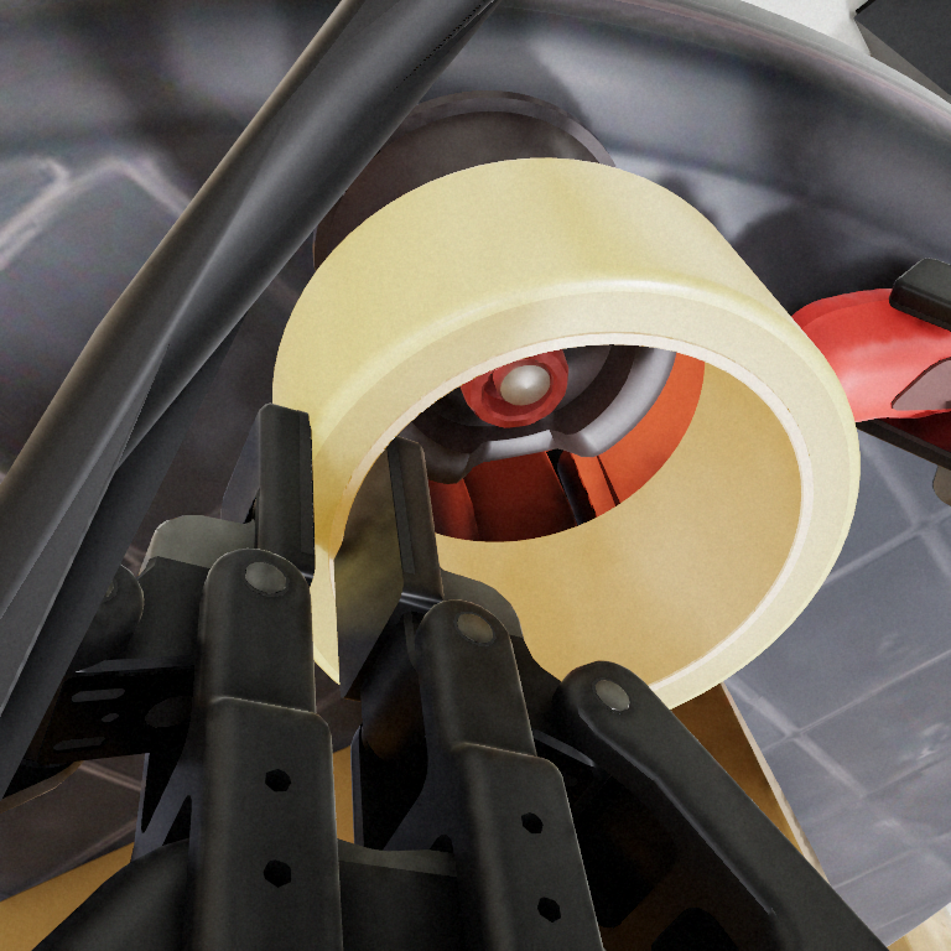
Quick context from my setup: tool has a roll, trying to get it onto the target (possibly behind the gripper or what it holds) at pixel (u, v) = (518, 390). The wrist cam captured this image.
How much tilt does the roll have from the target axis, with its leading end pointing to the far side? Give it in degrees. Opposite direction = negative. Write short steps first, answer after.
Leading end at (520, 395)
30 mm back along its center line: (552, 483)
If it were straight, that would be at (559, 498)
The difference has a component of 15.8 px to the near side
At about 3.76 px/mm, that's 15.8 / 3.76 = 4.2 mm
Its rear end leans asin(4.2 / 30) = 8° that way, so its leading end points to the far side
So: 8
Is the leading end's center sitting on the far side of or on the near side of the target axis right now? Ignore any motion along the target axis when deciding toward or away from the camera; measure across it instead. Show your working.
Leading end at (520, 395), target at (518, 390)
Gap along the axis ≈ 13.2 mm
Pushed straight on, it lands at (506, 356)
Its miss has a component of 36.5 px to the near side
Scale that way ≈ 3.56 px/mm
Offset = 36.5 / 3.56 = 10.3 mm
So: near side
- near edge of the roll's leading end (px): (439, 174)
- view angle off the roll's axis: 34 degrees
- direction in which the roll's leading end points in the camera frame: [-0.15, -0.59, 0.80]
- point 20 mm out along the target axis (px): (541, 451)
